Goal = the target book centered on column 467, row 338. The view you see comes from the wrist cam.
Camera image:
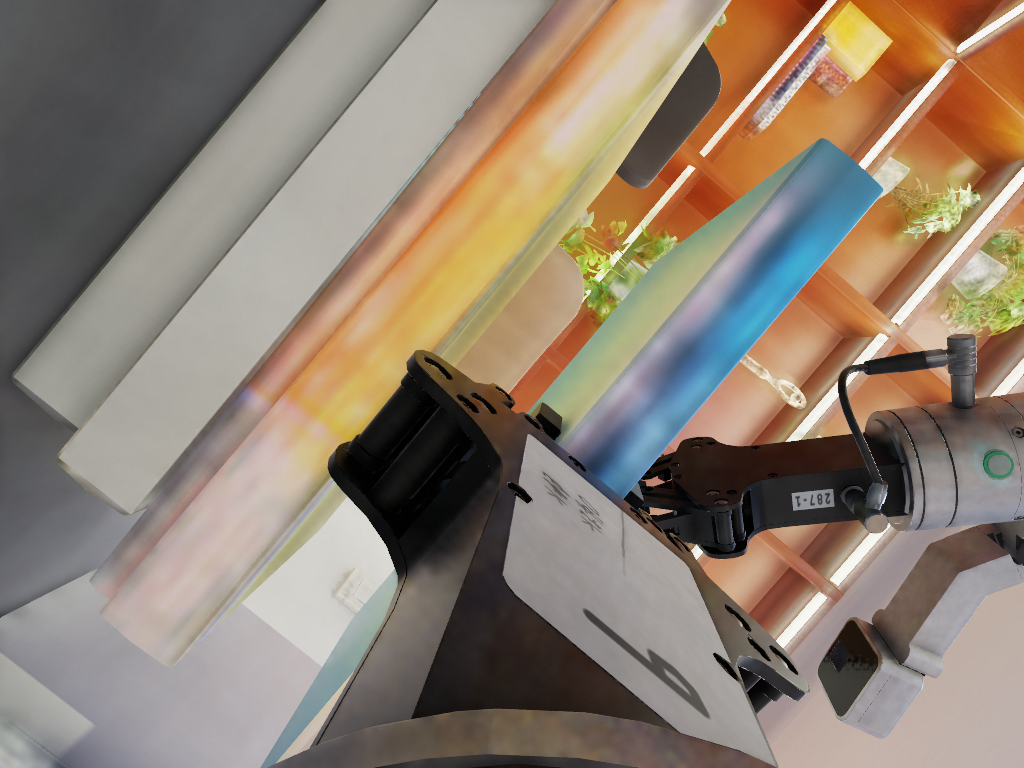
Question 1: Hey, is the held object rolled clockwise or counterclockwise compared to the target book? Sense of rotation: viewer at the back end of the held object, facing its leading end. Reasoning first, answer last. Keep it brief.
Across its leading end, its midline runs from [299, 704] to [710, 220]
Matched to the target book, that would run from [294, 712] to [704, 225]
So it's rolled about 3° counterclockwise
=> counterclockwise
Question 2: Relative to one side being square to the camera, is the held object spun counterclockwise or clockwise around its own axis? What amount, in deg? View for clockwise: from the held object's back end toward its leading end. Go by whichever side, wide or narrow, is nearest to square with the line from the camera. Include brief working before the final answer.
Across its leading end, its midline runs from [299, 704] to [710, 220]
Square to the camera, that would run from [290, 718] to [700, 228]
So it's rolled about 5° counterclockwise
=> counterclockwise, 5°
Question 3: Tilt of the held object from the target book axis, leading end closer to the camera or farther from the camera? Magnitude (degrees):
farther, 1°
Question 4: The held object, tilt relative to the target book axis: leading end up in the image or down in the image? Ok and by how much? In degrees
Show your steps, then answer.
Leading end at [505, 461]
10 mm back along its center line: [526, 479]
If it were straight, that would be at [526, 479]
The difference has a component of 0.4 px down in the image
At about 2.76 px/mm, that's 0.4 / 2.76 = 0.1 mm
Its back end leans asin(0.1 / 10) = 1° that way, so its leading end points up in the image
=> up, 1°
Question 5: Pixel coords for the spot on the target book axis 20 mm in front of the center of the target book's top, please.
[512, 375]
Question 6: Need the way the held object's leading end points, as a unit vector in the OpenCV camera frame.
[-0.76, -0.65, -0.02]
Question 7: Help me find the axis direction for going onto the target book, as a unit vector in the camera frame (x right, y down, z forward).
[-0.77, -0.64, -0.04]
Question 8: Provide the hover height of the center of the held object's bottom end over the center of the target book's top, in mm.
38.4 mm
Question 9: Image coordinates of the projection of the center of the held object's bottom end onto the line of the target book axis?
[552, 408]
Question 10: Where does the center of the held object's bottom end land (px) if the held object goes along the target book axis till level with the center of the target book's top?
[422, 394]
